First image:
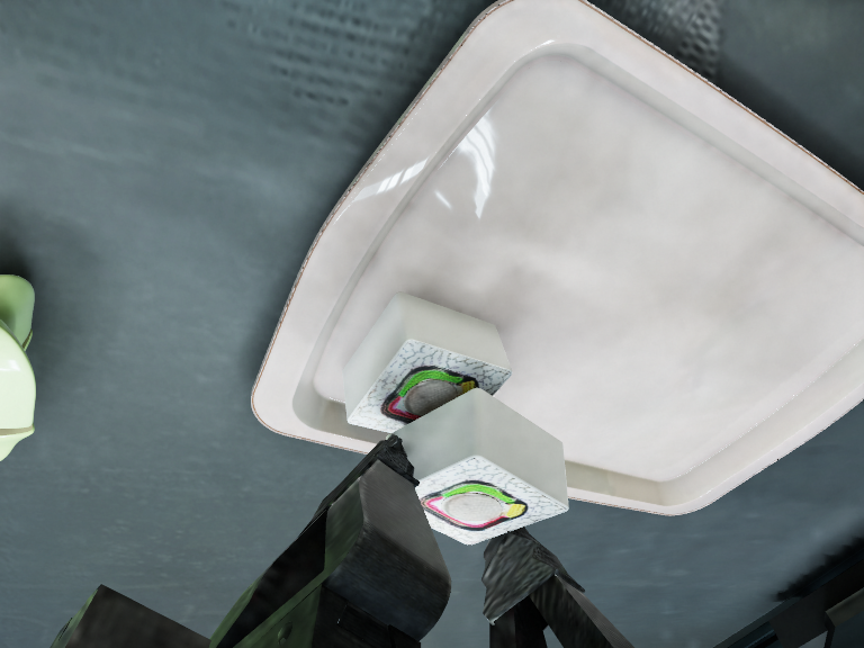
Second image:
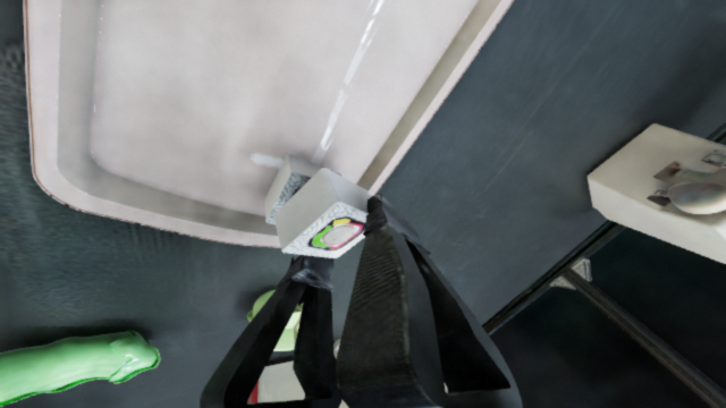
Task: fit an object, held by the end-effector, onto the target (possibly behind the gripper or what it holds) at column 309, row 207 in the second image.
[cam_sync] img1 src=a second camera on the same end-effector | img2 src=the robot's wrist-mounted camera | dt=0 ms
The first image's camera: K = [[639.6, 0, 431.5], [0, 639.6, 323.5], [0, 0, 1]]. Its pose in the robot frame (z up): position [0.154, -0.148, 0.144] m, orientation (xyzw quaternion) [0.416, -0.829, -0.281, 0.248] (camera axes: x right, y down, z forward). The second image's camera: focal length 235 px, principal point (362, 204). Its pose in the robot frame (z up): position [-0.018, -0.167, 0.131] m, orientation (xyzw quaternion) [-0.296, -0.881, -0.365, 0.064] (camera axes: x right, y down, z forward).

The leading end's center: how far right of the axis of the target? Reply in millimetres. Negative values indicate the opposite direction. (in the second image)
8.4
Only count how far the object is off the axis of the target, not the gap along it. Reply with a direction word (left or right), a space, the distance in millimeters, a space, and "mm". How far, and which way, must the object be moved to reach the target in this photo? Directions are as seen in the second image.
left 8.4 mm
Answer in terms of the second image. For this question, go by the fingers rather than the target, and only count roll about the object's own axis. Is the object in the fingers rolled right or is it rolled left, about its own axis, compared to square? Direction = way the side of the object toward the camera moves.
Right
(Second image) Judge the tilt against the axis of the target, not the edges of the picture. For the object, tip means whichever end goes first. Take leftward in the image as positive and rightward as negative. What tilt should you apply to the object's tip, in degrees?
-3°
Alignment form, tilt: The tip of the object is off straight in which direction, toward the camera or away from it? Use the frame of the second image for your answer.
The tip is off straight by 14° toward the camera.
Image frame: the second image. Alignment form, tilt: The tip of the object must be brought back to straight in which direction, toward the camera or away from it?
The tip must be brought back 14° away from the camera.
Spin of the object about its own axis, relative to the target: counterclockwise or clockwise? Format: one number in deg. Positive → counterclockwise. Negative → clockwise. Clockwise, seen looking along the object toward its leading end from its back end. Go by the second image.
-12
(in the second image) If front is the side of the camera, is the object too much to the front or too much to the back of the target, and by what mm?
Too much to the front, 9.7 mm.
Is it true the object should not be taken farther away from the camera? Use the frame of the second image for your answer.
No
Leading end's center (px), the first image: (473, 438)
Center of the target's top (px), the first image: (430, 399)
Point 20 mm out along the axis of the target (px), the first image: (443, 455)
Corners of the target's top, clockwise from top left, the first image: (408, 339), (516, 373), (448, 448), (344, 424)
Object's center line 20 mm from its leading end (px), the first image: (472, 502)
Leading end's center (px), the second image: (324, 202)
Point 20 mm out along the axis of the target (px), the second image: (315, 231)
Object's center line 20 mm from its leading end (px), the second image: (336, 233)
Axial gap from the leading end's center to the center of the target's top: 11.0 mm
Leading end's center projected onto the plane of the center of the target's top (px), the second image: (320, 190)
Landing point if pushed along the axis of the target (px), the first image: (465, 409)
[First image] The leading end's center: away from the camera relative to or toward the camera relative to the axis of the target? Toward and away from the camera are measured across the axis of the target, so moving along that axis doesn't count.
Away
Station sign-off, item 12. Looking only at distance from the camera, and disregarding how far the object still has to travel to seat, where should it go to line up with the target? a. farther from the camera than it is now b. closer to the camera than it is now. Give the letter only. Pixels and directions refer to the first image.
b
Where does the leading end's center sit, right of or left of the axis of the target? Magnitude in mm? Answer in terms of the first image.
Right, 9.4 mm
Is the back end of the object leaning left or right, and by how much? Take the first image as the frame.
Left, 14°
